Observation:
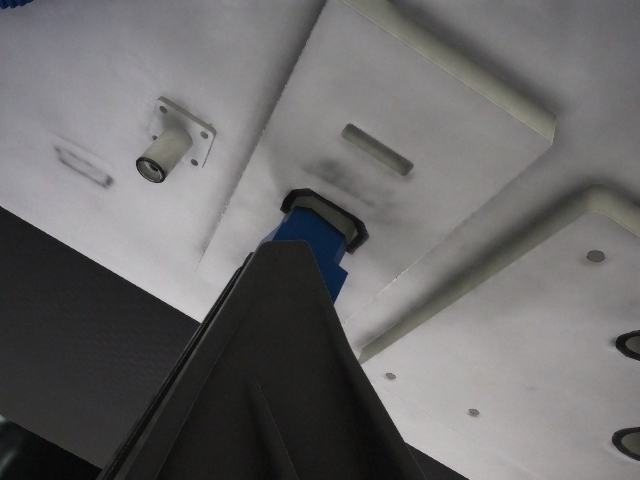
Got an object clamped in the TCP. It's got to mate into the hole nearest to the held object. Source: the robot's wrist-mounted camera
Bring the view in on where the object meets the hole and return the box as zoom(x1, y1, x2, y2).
zoom(250, 170, 380, 300)
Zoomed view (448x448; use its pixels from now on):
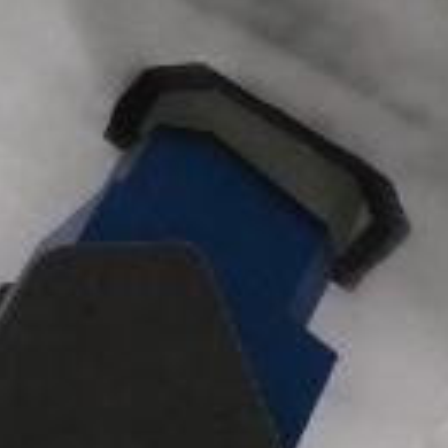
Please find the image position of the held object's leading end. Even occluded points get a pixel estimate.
[238, 203]
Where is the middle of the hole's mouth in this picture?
[260, 168]
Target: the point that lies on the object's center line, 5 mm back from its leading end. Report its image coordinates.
[213, 249]
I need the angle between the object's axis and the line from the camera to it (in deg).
50.7
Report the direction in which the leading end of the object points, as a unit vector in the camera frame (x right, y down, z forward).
[0.37, -0.69, 0.62]
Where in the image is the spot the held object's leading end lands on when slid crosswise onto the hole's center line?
[251, 185]
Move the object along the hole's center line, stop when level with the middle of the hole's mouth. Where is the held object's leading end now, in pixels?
[247, 186]
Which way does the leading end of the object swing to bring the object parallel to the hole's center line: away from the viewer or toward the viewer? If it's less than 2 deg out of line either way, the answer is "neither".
neither
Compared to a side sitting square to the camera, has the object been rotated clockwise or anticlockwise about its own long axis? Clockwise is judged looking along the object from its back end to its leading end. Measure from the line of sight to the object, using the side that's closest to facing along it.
Clockwise
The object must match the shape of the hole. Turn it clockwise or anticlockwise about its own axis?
Anticlockwise
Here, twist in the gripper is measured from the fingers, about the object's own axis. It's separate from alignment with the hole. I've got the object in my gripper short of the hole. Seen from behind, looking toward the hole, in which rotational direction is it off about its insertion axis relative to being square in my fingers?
Clockwise
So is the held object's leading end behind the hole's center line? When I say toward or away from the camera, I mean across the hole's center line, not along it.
Yes
